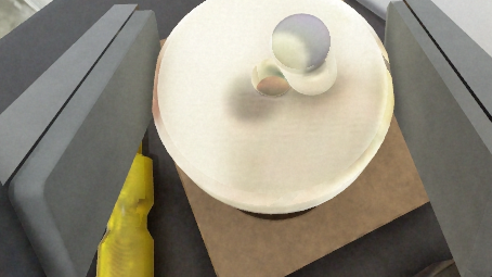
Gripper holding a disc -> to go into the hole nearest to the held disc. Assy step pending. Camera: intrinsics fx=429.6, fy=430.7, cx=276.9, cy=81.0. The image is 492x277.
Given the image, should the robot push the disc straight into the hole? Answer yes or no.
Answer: No. Tilt the disc's tail end 3° right, pivoting on its lower end. Shift the disc 1.4 mm right and 7.1 mm away from the camera. Then slide it straight in.

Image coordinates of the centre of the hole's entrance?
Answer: (274, 148)

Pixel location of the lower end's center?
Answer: (273, 103)

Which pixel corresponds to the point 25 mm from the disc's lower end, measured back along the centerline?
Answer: (270, 37)

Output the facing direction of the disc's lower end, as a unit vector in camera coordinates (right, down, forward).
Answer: [0.01, 0.41, 0.91]

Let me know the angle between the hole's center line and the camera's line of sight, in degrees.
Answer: 17°

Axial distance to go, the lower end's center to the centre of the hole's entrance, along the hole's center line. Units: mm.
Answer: 53.4 mm

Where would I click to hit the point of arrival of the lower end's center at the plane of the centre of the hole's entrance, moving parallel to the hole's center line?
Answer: (267, 170)

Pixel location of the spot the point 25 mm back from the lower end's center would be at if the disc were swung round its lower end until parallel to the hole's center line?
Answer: (279, 35)

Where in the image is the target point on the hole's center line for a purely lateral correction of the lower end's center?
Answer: (284, 71)
